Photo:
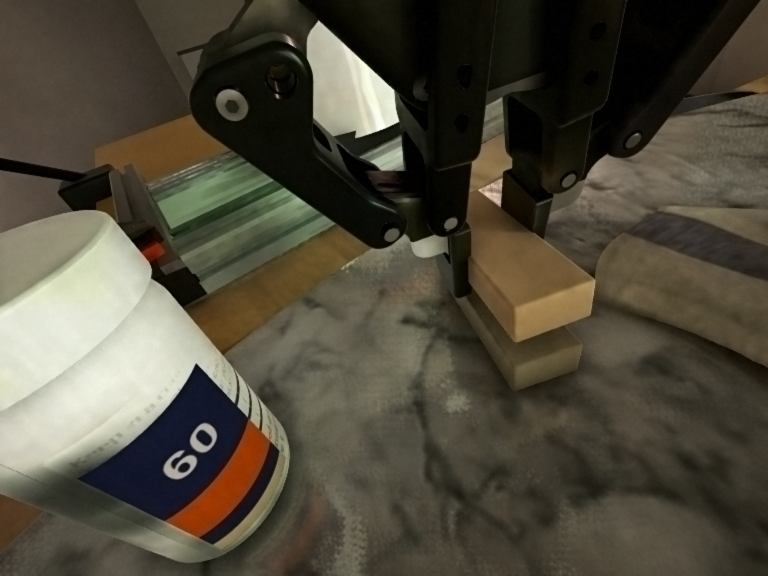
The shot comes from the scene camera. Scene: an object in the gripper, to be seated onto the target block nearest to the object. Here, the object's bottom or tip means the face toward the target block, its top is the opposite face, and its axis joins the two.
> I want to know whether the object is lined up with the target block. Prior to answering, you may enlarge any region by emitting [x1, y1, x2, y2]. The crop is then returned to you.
[360, 140, 620, 400]
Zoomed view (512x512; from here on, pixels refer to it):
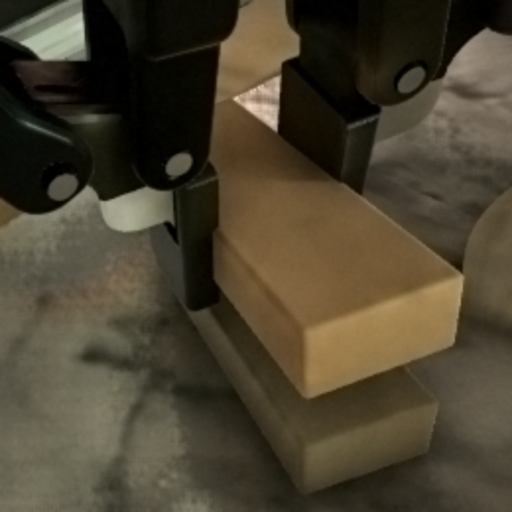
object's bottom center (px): (263, 248)
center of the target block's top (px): (266, 292)
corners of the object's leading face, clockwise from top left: (141, 186), (238, 151), (456, 347), (305, 403)
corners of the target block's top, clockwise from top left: (148, 219), (242, 188), (443, 402), (302, 451)
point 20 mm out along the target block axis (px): (264, 214)
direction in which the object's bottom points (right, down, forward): [0.26, 0.75, 0.61]
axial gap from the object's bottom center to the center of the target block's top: 12 mm
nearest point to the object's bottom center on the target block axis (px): (265, 246)

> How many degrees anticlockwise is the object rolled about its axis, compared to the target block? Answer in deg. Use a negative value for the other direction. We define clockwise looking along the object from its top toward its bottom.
0

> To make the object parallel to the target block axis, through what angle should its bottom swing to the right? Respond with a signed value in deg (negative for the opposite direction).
-3

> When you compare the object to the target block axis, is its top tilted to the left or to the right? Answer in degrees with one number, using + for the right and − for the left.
-3
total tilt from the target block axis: 3°
